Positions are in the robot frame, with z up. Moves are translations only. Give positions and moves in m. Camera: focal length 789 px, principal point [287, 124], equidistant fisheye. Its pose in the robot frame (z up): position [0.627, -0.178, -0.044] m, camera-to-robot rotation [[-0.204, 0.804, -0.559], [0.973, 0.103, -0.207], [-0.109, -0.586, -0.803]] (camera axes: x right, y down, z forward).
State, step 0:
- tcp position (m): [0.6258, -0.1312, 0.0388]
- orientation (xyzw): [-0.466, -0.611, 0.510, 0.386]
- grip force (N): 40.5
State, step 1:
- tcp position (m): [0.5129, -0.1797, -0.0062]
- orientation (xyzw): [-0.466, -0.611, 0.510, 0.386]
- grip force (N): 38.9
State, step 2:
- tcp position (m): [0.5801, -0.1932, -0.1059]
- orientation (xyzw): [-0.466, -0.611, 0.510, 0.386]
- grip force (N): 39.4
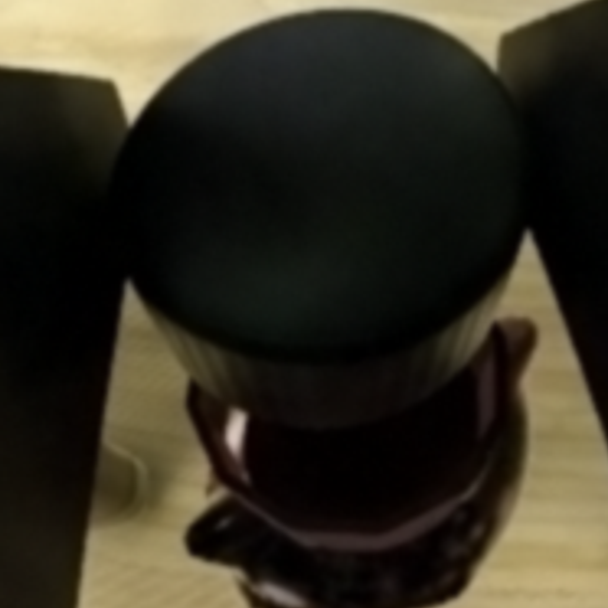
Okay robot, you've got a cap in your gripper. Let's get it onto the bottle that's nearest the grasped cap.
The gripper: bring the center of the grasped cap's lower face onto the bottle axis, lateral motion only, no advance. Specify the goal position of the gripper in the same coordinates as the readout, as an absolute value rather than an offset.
[0.5921, -0.1892, -0.1059]
